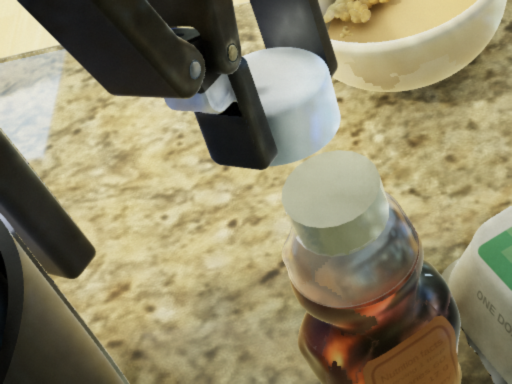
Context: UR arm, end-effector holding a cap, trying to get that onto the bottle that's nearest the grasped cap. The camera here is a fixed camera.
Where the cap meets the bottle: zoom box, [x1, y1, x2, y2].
[170, 20, 440, 290]
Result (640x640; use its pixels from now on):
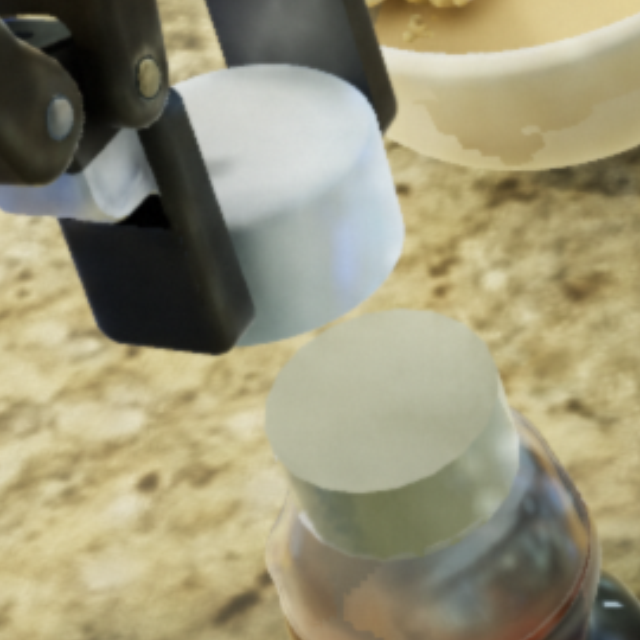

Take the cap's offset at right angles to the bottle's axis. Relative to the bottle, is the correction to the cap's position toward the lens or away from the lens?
Toward the lens

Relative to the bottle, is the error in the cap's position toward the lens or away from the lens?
Away from the lens

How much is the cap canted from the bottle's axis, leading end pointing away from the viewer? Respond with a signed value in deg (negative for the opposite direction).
-7

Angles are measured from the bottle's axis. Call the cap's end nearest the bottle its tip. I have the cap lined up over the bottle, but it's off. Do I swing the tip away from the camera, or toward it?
Away from the camera.

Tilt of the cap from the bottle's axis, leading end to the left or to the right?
Left

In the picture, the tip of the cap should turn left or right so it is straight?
right

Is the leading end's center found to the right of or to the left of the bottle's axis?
Left

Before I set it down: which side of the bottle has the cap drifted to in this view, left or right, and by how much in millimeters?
Left, 9 millimeters

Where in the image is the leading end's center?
(258, 253)

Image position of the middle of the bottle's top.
(379, 397)

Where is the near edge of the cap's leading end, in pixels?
(290, 339)

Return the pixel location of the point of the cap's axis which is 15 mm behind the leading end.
(237, 166)

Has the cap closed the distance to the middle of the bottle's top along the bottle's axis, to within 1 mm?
No

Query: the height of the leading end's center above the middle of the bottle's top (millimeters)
33 mm

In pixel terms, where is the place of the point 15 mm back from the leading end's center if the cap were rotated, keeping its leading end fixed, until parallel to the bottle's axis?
(229, 177)

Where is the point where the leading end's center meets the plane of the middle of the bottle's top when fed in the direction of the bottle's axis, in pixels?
(316, 406)

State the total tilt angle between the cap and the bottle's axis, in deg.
9°
